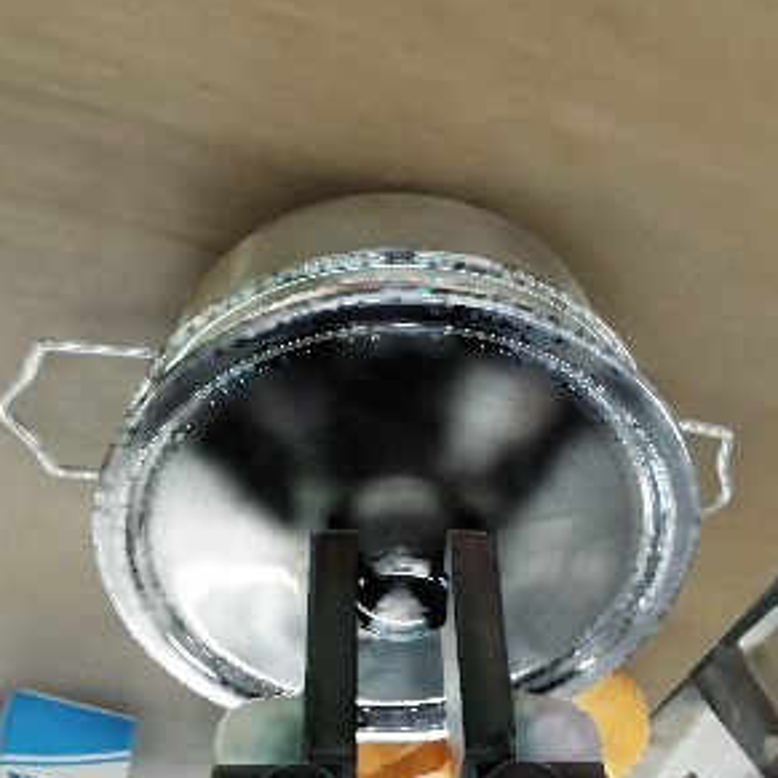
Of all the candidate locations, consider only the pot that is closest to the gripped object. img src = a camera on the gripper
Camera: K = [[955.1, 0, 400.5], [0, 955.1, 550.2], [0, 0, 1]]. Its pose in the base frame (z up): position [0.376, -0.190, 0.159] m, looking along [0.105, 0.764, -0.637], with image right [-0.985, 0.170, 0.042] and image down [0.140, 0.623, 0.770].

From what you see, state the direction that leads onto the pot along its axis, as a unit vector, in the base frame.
[0.00, 0.00, -1.00]
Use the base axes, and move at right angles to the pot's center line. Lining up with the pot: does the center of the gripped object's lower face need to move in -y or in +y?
+y
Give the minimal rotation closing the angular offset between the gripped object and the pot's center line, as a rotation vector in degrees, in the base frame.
[-8, 1, 0]
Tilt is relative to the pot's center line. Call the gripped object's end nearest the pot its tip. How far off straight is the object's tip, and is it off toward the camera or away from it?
8°, away from the camera
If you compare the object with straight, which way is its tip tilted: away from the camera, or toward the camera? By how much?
Away from the camera, 8 degrees
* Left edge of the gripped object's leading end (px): (141, 564)
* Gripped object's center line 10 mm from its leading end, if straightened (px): (401, 599)
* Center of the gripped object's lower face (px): (398, 551)
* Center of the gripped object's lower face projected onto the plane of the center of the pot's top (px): (392, 440)
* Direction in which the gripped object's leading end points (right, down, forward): [-0.04, -0.68, 0.73]
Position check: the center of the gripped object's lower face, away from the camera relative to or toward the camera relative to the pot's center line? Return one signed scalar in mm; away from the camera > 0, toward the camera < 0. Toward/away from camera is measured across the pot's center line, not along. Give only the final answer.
-10
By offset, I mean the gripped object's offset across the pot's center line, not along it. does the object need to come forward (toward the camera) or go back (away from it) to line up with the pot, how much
back, 10 mm
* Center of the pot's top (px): (392, 479)
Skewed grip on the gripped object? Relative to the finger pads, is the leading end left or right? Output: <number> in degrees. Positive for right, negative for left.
0
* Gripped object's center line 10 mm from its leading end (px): (400, 593)
